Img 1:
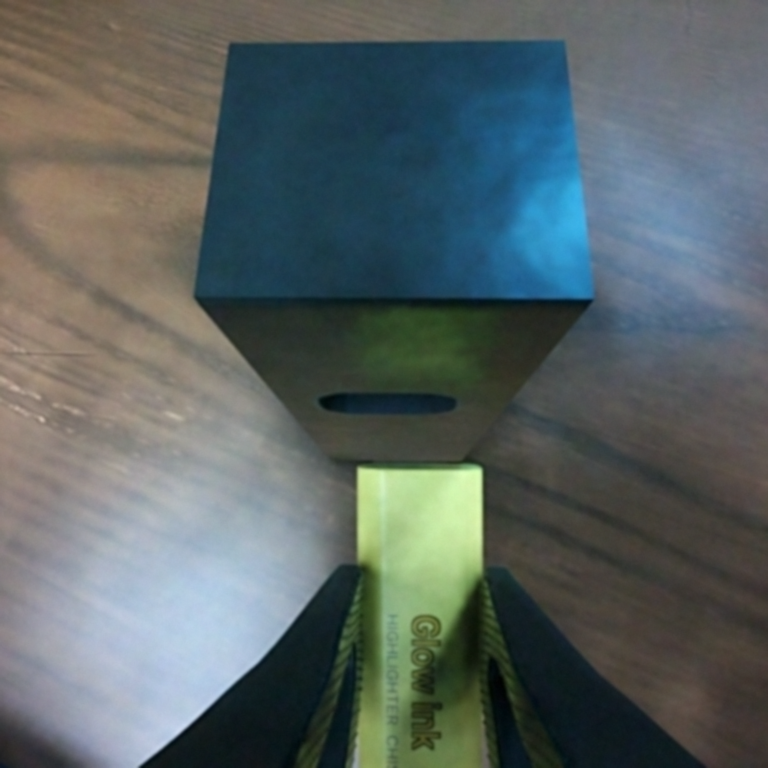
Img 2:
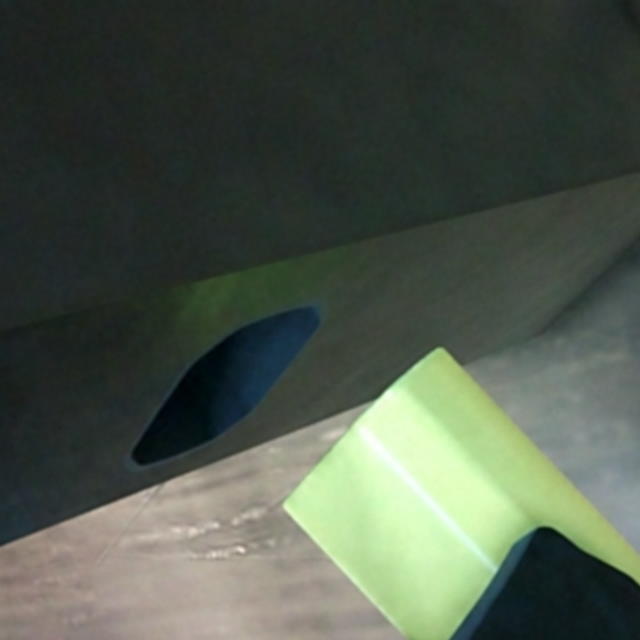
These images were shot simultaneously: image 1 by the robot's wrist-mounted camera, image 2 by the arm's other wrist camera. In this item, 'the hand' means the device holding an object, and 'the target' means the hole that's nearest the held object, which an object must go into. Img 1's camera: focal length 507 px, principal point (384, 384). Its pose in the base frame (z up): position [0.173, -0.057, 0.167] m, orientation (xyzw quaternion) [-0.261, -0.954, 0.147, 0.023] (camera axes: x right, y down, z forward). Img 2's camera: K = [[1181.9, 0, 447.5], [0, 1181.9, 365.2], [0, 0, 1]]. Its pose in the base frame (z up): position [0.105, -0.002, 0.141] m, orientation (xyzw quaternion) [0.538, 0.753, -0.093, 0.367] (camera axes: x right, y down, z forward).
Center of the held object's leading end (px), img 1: (419, 466)
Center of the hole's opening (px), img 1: (387, 404)
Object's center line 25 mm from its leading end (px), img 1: (419, 596)
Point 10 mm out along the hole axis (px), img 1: (386, 456)
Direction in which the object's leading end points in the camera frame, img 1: [0.00, -1.00, 0.07]
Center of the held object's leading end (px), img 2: (358, 428)
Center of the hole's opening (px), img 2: (224, 389)
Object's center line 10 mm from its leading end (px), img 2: (430, 504)
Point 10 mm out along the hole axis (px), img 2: (278, 473)
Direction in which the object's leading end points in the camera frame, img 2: [-0.69, -0.72, 0.06]
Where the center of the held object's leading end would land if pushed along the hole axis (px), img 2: (299, 339)
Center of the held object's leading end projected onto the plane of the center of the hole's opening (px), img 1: (419, 412)

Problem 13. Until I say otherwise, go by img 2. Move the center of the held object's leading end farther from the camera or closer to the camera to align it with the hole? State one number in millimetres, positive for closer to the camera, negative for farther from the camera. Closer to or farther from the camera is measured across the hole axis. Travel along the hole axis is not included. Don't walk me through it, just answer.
-0.9

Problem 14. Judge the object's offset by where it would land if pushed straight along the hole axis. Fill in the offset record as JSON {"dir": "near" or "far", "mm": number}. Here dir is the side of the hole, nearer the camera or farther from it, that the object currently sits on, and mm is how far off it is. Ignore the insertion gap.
{"dir": "near", "mm": 0.9}

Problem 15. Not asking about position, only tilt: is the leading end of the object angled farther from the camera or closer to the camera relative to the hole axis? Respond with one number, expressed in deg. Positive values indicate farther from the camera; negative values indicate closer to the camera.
-8

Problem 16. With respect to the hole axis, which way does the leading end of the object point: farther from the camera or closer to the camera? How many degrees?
8 degrees closer

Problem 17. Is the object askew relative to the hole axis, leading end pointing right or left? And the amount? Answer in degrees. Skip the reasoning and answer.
10 degrees left
